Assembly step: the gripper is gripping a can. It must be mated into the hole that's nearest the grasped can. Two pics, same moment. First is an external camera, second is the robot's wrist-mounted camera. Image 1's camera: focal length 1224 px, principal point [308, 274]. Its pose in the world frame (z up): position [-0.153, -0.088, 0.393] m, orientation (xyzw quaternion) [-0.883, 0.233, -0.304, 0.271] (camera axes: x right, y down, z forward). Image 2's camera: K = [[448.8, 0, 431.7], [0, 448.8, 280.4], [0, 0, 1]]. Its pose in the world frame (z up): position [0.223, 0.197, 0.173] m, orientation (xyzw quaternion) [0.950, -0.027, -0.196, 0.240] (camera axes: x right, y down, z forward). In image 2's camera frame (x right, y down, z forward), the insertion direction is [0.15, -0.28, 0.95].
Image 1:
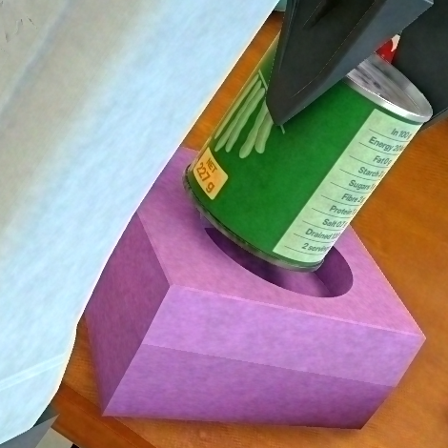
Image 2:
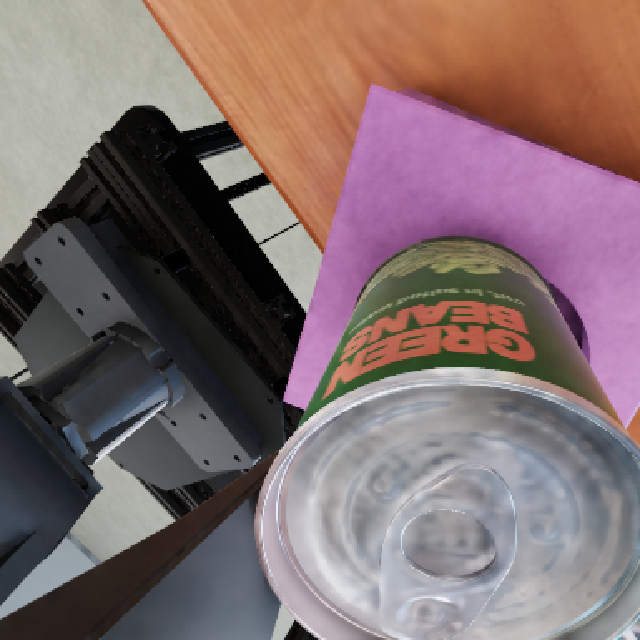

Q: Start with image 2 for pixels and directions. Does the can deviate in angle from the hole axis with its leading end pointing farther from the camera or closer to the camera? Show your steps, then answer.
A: If it were straight, the can would be seen about 24° from end-on
It's seen about 27° from end-on
Its back end leans 27 - 24 = 3° farther from the camera, so its leading end points closer to the camera
=> closer

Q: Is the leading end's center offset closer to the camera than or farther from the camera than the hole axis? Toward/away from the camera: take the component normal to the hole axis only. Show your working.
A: Image 2: leading end at [455, 335], hole at [483, 359]
Image 1: leading end at [252, 218], hole at [277, 245]
Let g be the gap along the axis, d the offset away from image 2's camera, and s the offset to the right in image 2
s ≈ -11.0 mm
In image 2 it looks -6.7 mm out along the axis: 0.45 g + 0.89 d + 0.07 s = -6.7
In image 1 it looks 4.8 mm out along the axis: 0.91 g - 0.29 d + 0.29 s = 4.8
Solving: g = 5.7 mm, d = -9.6 mm
=> closer

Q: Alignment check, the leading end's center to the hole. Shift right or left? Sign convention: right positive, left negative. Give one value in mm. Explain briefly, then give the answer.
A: Leading end at [455, 335], hole at [483, 359]
Gap along the axis ≈ 5.8 mm
Pushed straight in, it lands at [456, 328]
Its miss has a component of 31.9 px left
Scale that way ≈ 2.91 px/mm
Offset = 31.9 / 2.91 = 11.0 mm
=> 11.0

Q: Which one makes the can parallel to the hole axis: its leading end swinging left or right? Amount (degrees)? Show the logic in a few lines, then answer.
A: Leading end at [455, 335]
50 mm back along its center line: [457, 436]
If it were straight, that would be at [431, 423]
The difference has a component of 27.5 px right
At about 4.43 px/mm, that's 27.5 / 4.43 = 6.2 mm
Its back end leans asin(6.2 / 50) = 7° that way, so its leading end points left
=> right, 7 degrees
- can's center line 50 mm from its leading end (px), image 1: [319, 122]
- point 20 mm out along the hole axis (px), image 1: [298, 206]
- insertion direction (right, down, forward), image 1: [-0.44, 0.79, 0.41]
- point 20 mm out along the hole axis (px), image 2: [481, 389]
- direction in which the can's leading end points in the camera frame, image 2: [0.04, -0.35, 0.94]
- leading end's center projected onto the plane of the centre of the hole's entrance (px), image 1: [246, 229]
